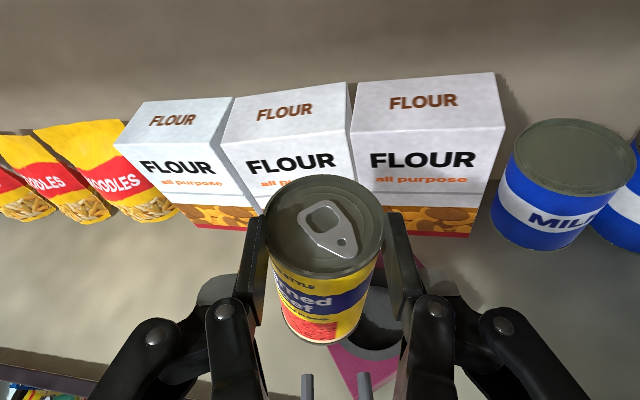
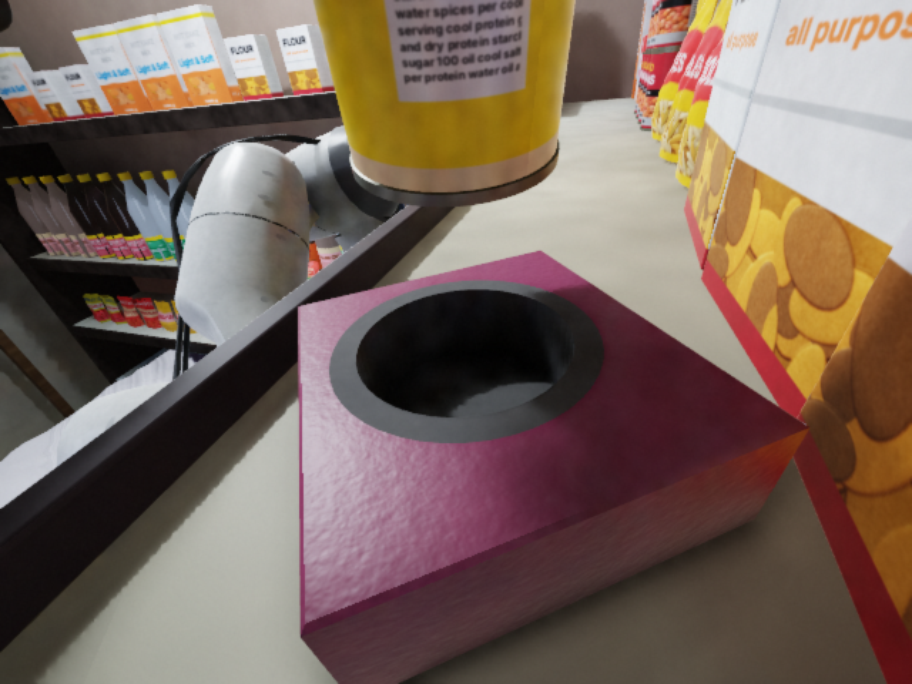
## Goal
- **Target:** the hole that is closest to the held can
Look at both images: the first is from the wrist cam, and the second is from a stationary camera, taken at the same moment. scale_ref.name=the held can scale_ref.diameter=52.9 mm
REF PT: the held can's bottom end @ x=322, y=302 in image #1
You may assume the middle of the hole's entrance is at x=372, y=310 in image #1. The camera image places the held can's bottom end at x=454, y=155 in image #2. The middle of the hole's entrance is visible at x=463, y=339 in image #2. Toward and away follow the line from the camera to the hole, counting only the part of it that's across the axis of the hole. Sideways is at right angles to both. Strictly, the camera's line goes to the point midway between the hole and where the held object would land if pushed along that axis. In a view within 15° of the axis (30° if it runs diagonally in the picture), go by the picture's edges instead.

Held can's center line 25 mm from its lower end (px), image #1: x=322, y=286
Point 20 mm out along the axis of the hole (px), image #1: x=370, y=302
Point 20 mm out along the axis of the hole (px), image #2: x=455, y=265
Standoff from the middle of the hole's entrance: 37.4 mm
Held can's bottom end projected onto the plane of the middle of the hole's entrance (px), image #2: x=465, y=285
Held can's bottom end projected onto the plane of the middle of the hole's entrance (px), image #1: x=332, y=318
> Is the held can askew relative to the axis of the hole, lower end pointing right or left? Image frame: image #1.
Left
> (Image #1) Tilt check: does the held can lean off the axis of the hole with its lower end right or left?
Left
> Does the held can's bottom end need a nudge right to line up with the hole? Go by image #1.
Yes
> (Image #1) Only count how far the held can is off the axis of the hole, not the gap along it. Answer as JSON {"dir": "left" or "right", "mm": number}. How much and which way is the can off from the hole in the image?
{"dir": "left", "mm": 29.2}
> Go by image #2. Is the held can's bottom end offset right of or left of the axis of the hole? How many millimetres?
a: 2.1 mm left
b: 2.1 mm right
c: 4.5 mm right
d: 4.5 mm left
b
